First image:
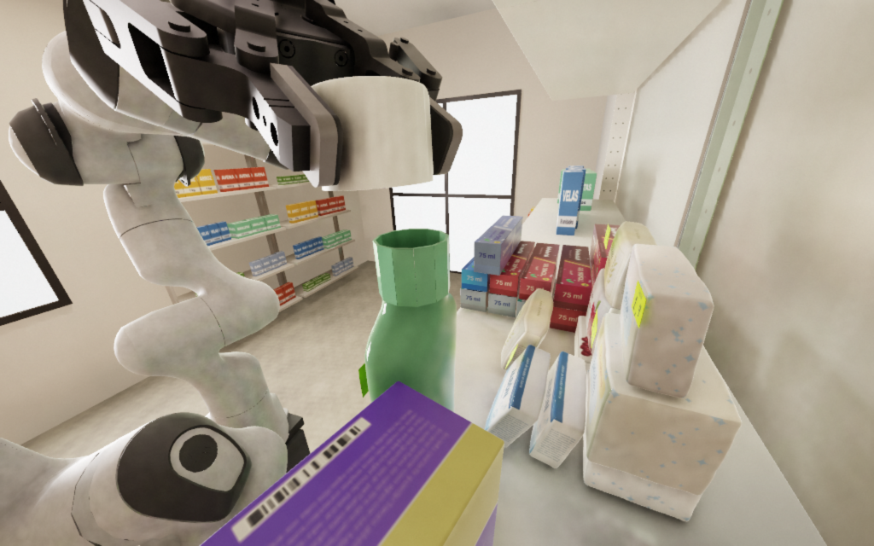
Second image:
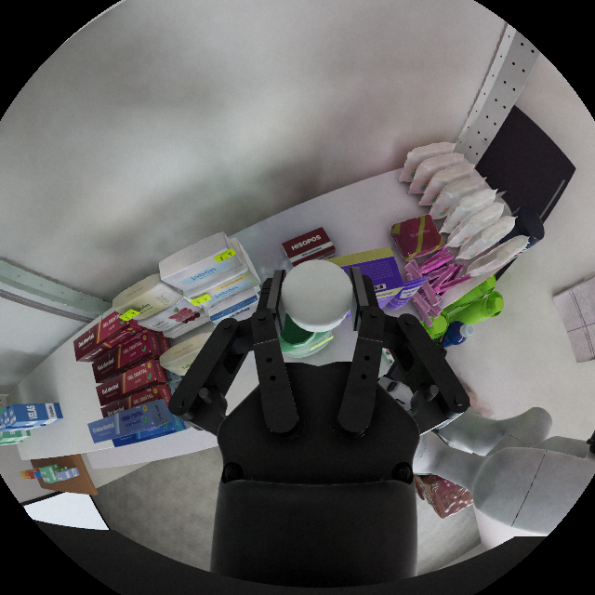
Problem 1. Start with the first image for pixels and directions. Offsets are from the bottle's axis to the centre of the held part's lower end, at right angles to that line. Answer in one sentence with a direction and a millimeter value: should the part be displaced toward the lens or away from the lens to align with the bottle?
It should be displaced 19.2 mm away from the lens.
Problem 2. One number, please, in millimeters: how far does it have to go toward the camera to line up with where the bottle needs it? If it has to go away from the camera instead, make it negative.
-19.2 mm
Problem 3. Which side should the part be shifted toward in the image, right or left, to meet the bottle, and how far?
Right, 11.5 mm
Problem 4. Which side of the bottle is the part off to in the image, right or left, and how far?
Left, 11.5 mm
